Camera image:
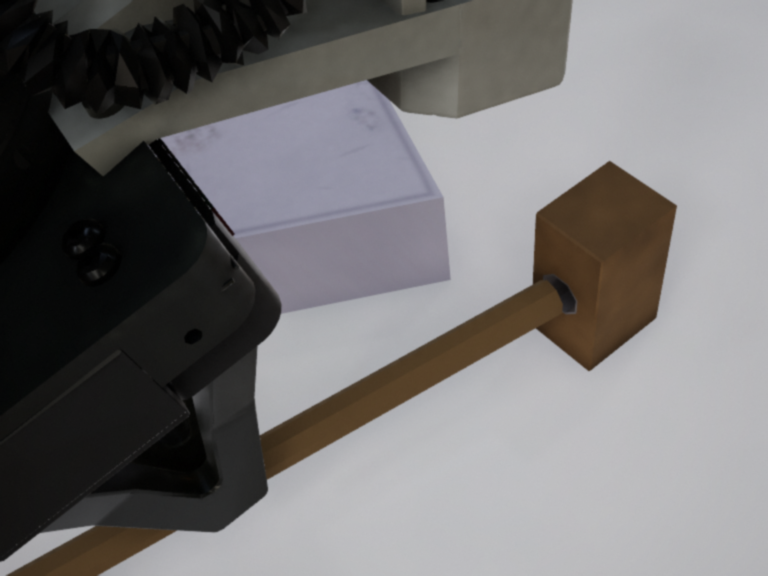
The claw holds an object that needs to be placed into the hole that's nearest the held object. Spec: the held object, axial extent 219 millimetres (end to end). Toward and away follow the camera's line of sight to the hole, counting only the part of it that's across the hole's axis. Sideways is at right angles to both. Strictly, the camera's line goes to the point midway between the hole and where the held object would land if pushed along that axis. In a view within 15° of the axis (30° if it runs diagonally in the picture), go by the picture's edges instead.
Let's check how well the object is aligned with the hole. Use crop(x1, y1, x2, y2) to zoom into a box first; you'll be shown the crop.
crop(470, 230, 610, 370)
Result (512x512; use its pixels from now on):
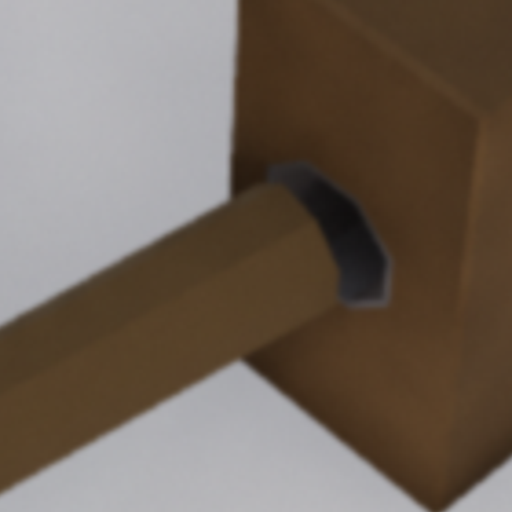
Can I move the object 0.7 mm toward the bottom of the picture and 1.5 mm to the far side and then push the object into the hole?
Not yet. Swing the object's tail end 7° toward the bottom of the picture and 6° to the near side, pivoting on its leading end. Then make that move, and slide it straight in.
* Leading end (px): [297, 243]
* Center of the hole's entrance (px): [328, 235]
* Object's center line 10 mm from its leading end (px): [167, 316]
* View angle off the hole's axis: 61°
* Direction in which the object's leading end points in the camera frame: [0.85, -0.45, 0.26]
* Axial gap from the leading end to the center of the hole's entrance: 2.9 mm
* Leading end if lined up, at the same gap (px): [296, 259]
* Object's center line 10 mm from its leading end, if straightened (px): [184, 329]
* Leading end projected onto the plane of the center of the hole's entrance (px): [329, 219]
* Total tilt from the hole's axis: 9°
